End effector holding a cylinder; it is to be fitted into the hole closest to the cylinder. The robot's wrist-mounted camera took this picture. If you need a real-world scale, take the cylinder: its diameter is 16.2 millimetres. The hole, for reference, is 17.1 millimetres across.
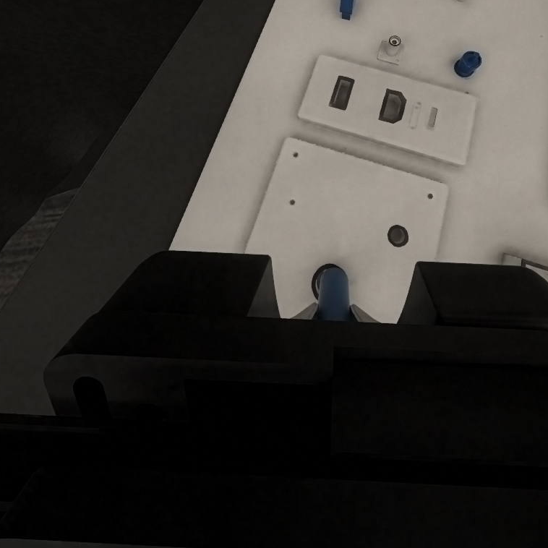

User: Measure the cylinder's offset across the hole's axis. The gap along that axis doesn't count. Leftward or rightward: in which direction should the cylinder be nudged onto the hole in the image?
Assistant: Leftward

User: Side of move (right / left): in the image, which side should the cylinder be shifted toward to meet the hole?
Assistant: Left

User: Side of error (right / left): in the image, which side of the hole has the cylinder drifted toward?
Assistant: Right

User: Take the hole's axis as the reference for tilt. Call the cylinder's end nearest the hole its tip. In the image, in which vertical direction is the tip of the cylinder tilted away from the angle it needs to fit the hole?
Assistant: Up

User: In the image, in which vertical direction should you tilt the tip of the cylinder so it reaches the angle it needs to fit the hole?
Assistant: Down

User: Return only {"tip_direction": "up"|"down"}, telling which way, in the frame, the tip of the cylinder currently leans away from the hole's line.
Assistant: {"tip_direction": "up"}

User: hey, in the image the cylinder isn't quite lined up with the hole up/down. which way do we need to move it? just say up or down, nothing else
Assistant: down
